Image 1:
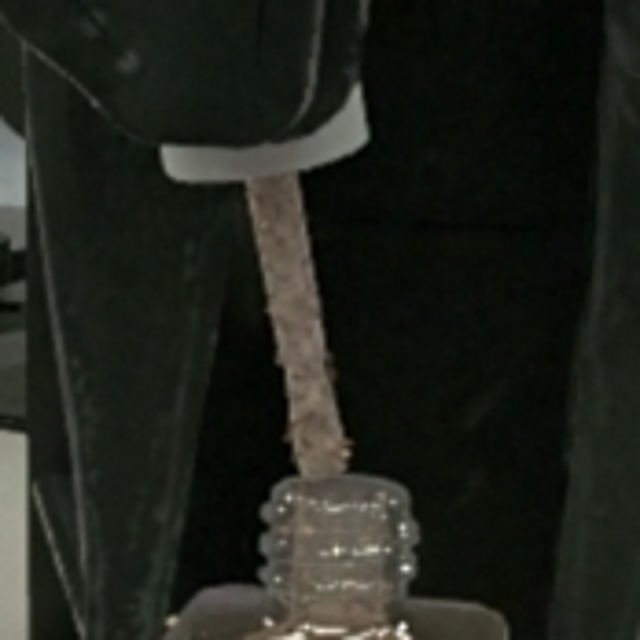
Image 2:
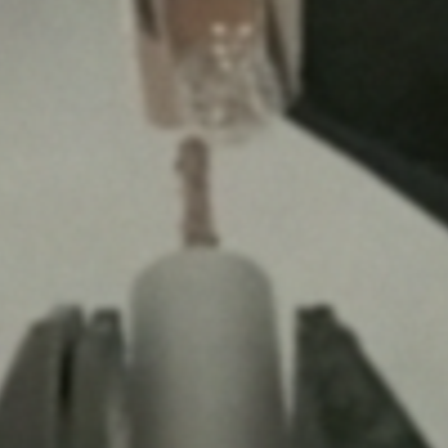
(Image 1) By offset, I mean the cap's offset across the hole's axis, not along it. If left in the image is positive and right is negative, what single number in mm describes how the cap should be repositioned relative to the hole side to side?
-0.9 mm
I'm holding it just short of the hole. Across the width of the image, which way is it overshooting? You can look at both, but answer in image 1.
To the left.
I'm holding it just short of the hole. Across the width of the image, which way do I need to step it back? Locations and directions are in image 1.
To the right.
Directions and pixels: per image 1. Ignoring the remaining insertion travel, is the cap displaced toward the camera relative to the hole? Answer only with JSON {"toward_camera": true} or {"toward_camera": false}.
{"toward_camera": true}
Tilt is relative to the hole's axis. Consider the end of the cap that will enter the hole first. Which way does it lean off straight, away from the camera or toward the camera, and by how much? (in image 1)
Away from the camera, 4°
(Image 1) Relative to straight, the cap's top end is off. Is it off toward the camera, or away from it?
toward
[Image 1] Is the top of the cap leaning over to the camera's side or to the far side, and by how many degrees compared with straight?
To the camera's side, 4 degrees.
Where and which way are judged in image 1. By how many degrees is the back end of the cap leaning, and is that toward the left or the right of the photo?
11°, toward the left.
